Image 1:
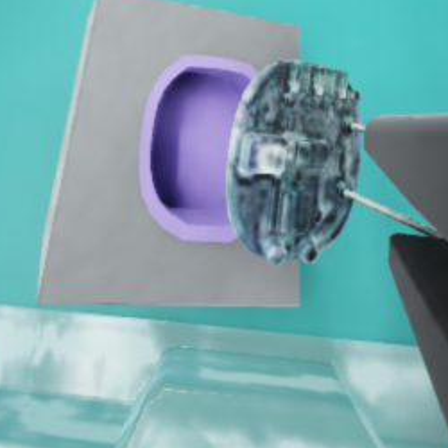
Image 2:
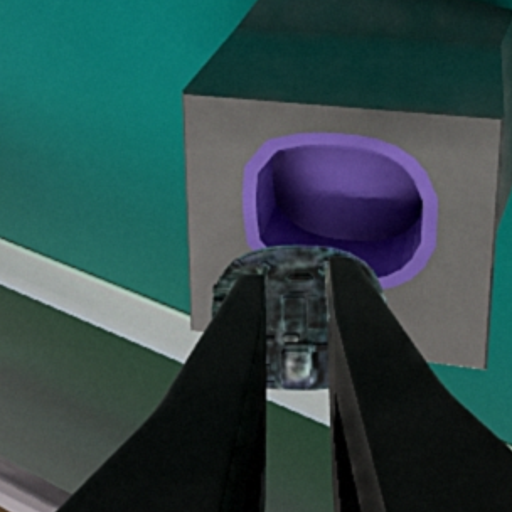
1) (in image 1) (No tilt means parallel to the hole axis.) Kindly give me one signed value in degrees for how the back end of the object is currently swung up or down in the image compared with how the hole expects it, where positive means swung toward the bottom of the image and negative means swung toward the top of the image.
+11°
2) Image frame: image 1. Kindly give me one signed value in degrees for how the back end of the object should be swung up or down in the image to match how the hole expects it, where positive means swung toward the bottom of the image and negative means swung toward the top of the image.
-11°
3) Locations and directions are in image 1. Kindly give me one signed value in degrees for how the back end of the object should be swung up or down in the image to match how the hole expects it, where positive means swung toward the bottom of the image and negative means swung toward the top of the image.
-11°
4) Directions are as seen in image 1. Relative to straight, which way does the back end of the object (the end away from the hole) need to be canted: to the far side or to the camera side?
Camera side
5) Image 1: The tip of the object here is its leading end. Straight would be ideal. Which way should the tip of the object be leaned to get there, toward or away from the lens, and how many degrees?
Away from the lens, 10°
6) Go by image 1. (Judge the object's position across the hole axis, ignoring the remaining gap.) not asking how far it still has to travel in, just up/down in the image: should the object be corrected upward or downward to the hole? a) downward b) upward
a
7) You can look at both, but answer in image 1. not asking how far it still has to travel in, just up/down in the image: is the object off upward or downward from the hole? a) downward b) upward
b
